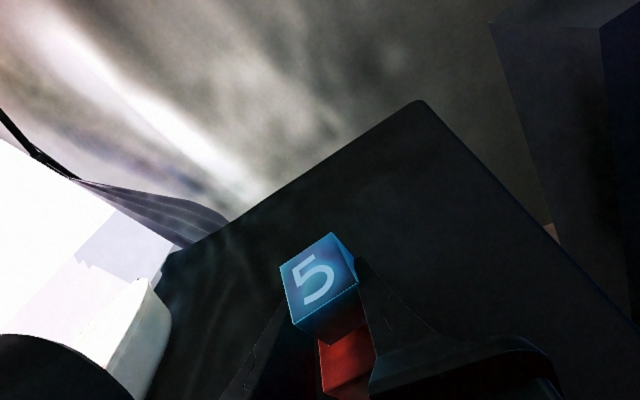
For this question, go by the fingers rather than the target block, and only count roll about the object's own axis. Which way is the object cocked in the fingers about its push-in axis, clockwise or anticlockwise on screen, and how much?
anticlockwise, 11°

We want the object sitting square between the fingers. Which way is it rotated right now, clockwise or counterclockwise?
Right now it's rotated counterclockwise, by 11°.

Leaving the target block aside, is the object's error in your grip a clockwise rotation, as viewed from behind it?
No

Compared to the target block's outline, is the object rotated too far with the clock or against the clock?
against

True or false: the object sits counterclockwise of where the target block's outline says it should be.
True.

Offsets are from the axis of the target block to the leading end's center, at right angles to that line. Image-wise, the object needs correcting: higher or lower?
Lower

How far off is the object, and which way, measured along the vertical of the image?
15.6 mm toward the top

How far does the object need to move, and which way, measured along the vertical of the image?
15.6 mm toward the bottom

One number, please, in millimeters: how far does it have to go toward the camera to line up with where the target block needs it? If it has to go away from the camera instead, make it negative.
+7.2 mm

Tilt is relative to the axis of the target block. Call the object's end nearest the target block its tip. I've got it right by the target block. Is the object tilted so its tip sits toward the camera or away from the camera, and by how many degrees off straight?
Tip away from the camera, 11°

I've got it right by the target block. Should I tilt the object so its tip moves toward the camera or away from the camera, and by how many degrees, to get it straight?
Tip toward the camera, 11°

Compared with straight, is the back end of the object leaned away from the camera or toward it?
Toward the camera
